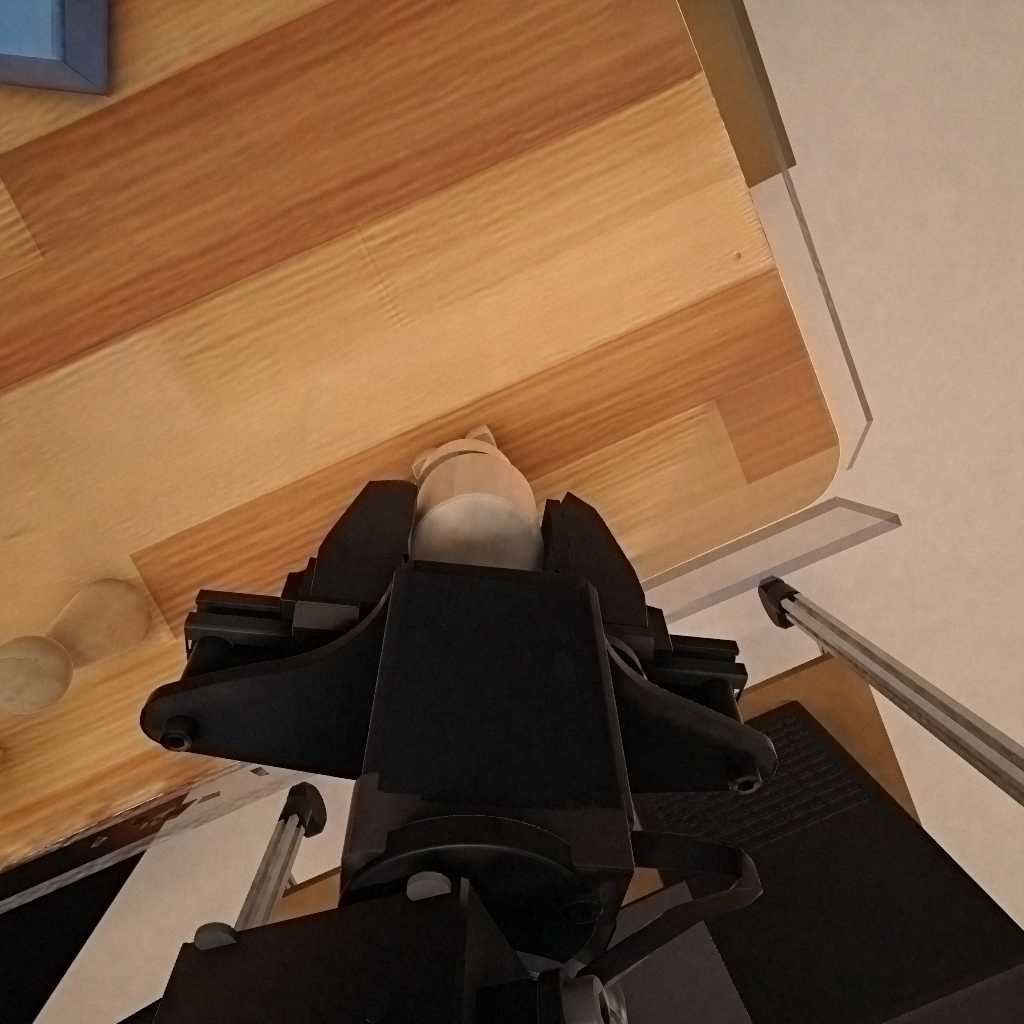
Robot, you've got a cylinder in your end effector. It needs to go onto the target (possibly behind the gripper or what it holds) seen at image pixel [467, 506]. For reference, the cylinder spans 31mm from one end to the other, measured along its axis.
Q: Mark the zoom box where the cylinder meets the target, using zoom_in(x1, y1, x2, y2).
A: zoom_in(370, 420, 610, 660)
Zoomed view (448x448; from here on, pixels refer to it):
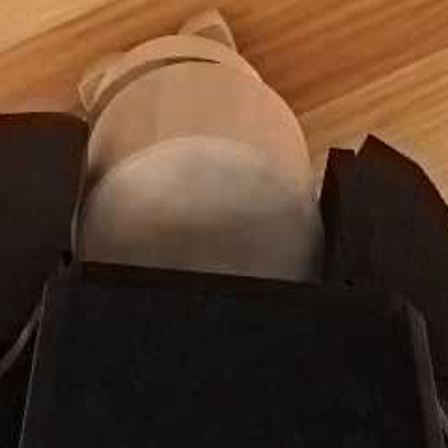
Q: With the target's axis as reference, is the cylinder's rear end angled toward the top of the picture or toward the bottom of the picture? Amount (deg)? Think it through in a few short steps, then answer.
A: Leading end at [197, 164]
30 mm back along its center line: [199, 256]
If it were straight, that would be at [200, 211]
The difference has a component of 46.2 px toward the bottom of the picture
At about 8.69 px/mm, that's 46.2 / 8.69 = 5.3 mm
Its rear end leans asin(5.3 / 30) = 10° that way, so its leading end points toward the top of the picture
=> 10 degrees down
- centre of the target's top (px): [182, 160]
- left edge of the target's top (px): [75, 161]
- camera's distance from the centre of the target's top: 20.5 cm
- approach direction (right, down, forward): [-0.05, -0.18, 0.98]
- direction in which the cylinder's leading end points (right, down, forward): [-0.05, -0.35, 0.94]
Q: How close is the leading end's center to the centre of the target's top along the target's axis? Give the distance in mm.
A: Can't tell exactly from nearly end-on: probably 0 to 13 mm. A look from the side would help.
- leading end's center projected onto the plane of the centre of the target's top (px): [197, 157]
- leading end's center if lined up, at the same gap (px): [182, 168]
